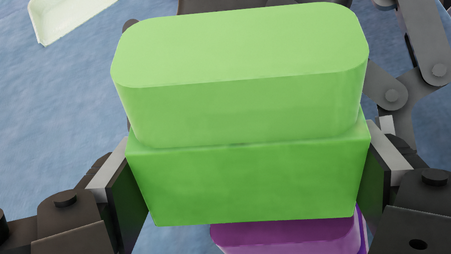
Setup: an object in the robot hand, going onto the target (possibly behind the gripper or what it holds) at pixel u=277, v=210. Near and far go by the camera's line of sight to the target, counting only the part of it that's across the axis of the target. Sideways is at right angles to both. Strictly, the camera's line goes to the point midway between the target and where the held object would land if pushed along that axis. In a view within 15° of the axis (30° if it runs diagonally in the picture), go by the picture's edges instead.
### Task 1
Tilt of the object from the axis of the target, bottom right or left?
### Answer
left
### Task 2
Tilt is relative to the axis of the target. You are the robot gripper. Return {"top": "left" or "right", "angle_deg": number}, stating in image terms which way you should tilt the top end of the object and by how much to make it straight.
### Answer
{"top": "left", "angle_deg": 15}
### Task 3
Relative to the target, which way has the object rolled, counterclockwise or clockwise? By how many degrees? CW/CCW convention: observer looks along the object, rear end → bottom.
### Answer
counterclockwise, 6 degrees
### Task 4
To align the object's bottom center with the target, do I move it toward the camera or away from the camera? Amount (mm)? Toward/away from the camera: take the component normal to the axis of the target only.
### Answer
toward, 8.9 mm
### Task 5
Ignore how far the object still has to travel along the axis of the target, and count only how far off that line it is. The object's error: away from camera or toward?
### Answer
Away from the camera.
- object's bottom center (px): (249, 146)
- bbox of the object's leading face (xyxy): [155, 84, 353, 227]
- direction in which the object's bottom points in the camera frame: [0.11, 0.68, 0.72]
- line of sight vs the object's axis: 40 degrees
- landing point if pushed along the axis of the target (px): (274, 191)
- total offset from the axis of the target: 9.4 mm
